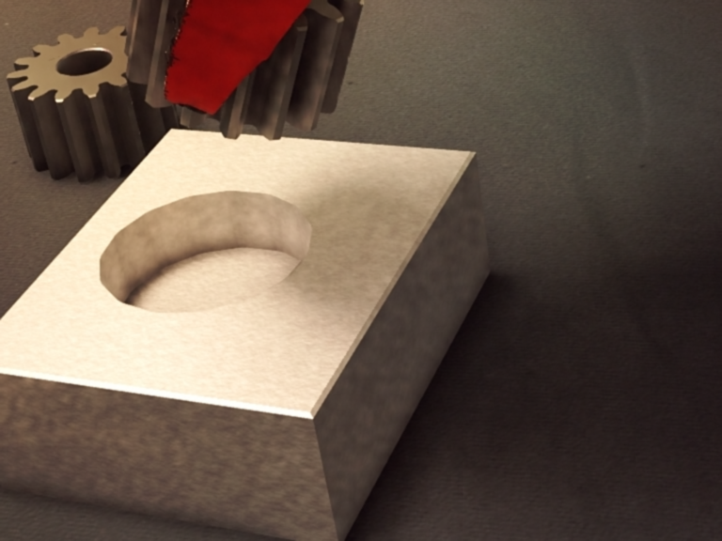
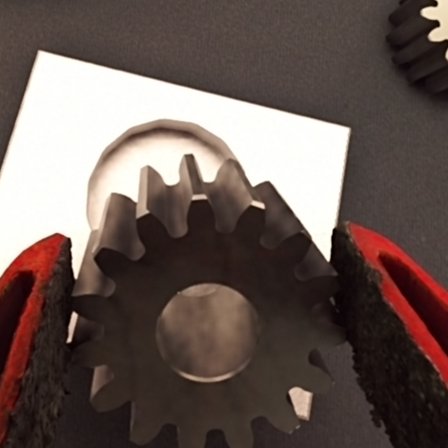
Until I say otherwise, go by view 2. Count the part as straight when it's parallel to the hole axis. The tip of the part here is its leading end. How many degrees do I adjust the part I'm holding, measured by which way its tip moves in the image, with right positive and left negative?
-3°
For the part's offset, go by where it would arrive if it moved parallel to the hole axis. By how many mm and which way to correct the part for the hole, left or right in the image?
1.7 mm left
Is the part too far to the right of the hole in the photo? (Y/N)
Y
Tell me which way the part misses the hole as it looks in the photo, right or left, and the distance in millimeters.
Right, 1.7 millimeters
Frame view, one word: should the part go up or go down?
up
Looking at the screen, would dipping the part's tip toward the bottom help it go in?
Yes
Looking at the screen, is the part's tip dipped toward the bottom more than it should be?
No
